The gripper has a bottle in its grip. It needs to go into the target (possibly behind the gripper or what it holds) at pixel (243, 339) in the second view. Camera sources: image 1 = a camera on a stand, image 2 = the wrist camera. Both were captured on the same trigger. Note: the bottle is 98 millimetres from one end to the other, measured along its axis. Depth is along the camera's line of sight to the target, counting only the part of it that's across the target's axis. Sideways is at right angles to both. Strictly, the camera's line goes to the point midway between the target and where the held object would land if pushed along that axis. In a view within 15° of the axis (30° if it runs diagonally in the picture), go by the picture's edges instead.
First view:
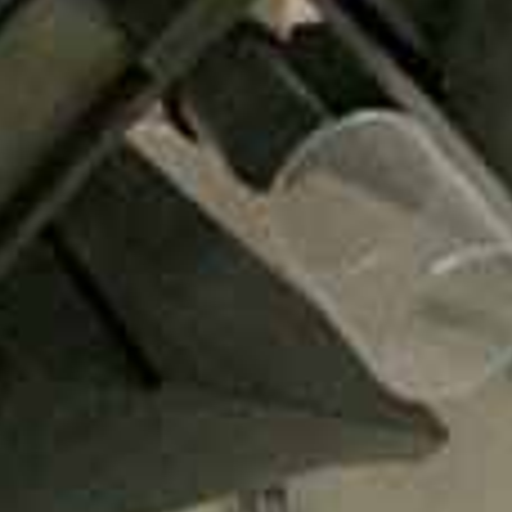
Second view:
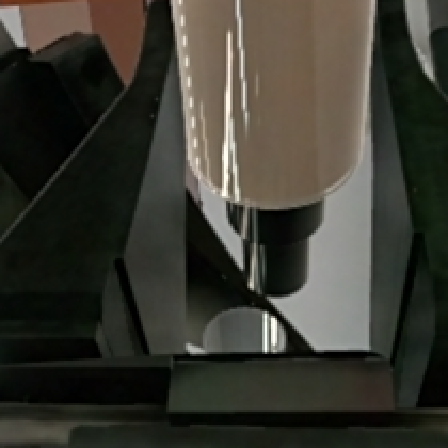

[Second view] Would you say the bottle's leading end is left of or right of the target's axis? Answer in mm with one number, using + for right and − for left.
8.7

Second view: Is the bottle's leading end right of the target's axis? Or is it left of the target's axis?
Right
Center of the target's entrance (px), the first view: (354, 194)
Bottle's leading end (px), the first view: (281, 149)
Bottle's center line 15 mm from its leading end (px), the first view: (242, 100)
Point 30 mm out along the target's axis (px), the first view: (262, 83)
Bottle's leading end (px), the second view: (276, 276)
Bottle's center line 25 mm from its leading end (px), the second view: (275, 199)
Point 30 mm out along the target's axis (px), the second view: (240, 262)
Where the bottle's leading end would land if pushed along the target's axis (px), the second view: (276, 341)
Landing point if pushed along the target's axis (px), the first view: (360, 249)
